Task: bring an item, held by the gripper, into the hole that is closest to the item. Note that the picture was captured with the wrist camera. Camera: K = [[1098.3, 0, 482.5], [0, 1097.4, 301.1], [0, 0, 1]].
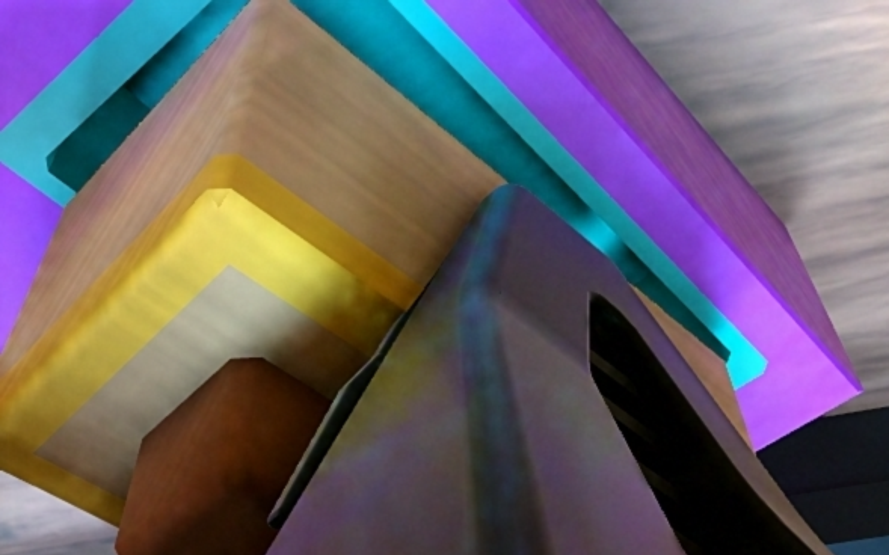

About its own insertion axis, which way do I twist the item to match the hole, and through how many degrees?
Clockwise, through 5 degrees.

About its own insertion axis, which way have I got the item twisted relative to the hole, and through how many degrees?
Counterclockwise, through 5 degrees.
